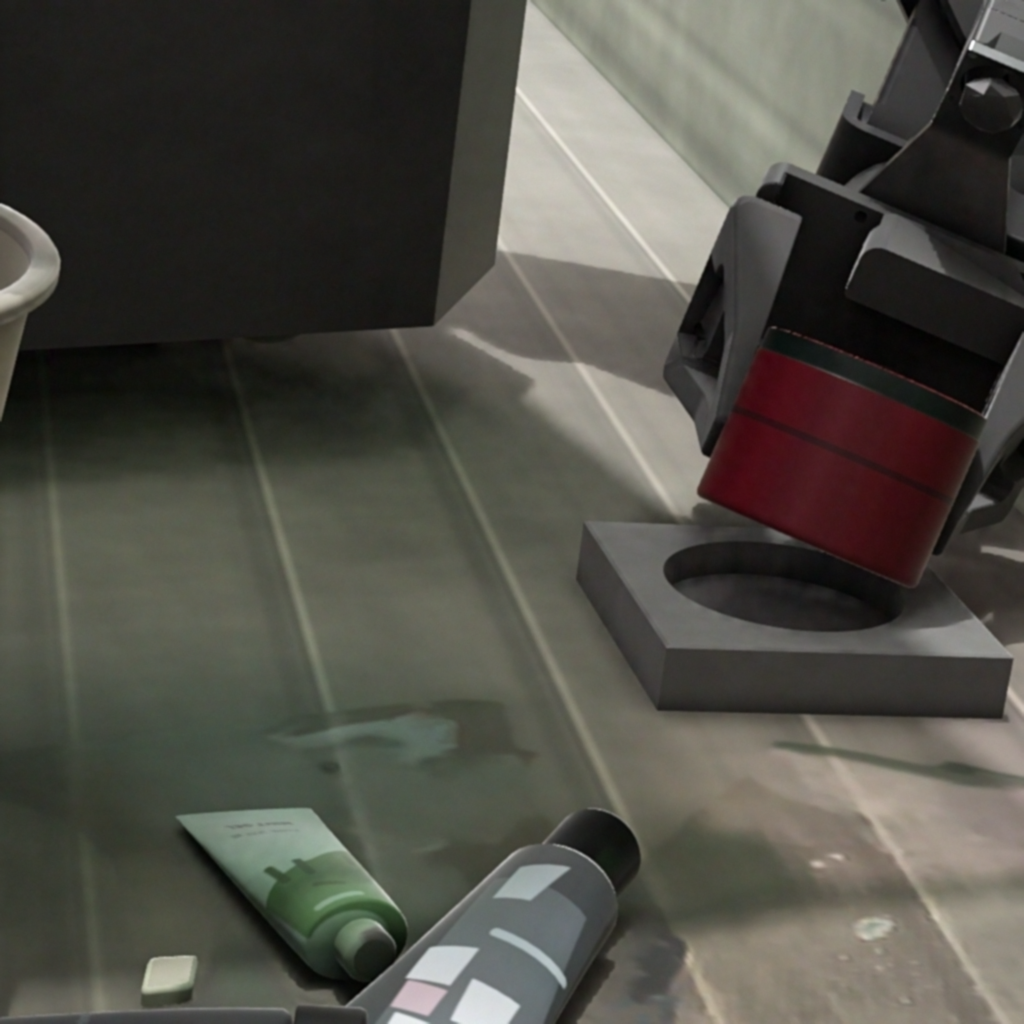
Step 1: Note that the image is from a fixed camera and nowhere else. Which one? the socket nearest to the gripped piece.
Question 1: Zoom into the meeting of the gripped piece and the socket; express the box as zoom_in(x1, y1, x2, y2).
zoom_in(584, 300, 1024, 740)
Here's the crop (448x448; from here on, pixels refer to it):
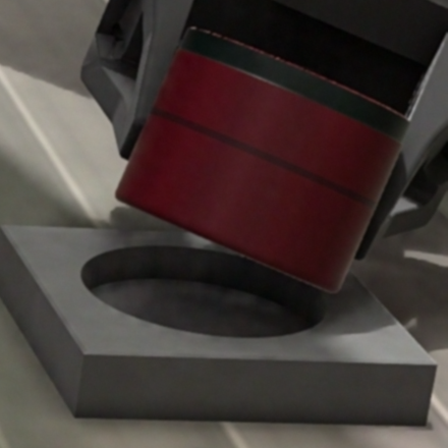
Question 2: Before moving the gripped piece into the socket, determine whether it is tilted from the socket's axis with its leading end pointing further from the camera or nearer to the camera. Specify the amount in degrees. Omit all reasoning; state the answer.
Nearer, 19°
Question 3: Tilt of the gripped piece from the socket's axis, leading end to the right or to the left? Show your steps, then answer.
Leading end at (224, 246)
50 mm back along its center line: (298, 77)
If it were straight, that would be at (252, 70)
The difference has a component of 46.5 px to the right
At about 3.76 px/mm, that's 46.5 / 3.76 = 12.4 mm
Its back end leans asin(12.4 / 50) = 14° that way, so its leading end points to the left
=> Left
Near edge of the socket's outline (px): (196, 333)
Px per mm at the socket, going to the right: 3.7
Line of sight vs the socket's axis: 70°
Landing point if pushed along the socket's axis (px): (216, 294)
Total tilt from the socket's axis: 23°
